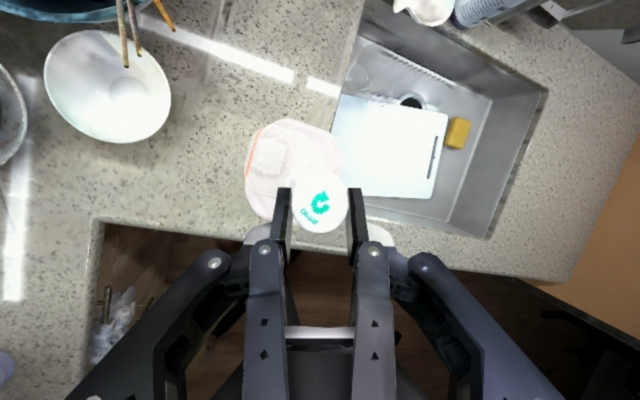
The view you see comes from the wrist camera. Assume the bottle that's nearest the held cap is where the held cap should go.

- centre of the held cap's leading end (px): [320, 197]
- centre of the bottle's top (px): [317, 190]
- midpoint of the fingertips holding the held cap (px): [319, 199]
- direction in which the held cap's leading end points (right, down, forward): [-0.01, -0.24, 0.97]
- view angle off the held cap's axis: 13 degrees
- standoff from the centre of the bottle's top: 6 mm
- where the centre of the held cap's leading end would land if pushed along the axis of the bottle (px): [317, 194]
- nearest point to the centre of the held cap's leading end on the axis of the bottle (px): [320, 192]

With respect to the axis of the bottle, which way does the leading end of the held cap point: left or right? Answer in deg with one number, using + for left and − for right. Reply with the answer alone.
-17
